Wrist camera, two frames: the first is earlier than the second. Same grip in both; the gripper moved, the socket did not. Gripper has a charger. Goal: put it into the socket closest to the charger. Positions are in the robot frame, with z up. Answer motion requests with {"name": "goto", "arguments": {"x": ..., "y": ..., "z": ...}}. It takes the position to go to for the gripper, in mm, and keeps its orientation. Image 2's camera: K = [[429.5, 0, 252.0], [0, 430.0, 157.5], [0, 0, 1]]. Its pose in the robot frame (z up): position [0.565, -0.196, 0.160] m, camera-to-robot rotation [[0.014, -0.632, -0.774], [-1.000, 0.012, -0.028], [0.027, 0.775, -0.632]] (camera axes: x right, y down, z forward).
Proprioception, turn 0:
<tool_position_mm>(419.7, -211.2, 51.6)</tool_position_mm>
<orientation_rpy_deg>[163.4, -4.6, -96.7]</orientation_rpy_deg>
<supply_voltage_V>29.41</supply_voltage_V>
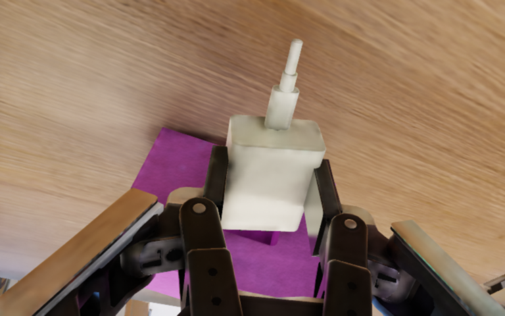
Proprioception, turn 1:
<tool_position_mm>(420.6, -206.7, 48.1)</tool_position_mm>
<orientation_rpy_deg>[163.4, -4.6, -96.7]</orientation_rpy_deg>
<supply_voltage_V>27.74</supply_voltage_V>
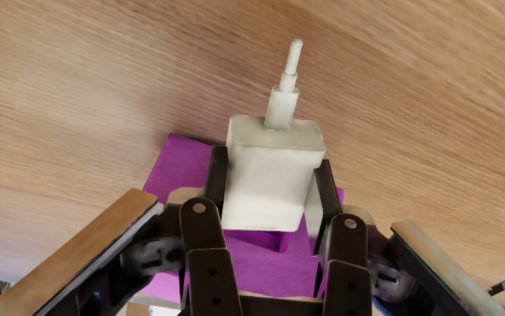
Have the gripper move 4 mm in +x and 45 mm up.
{"name": "goto", "arguments": {"x": 424.6, "y": -206.7, "z": 93.1}}
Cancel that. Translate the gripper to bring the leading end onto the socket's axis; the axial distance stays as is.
{"name": "goto", "arguments": {"x": 420.5, "y": -207.3, "z": 44.5}}
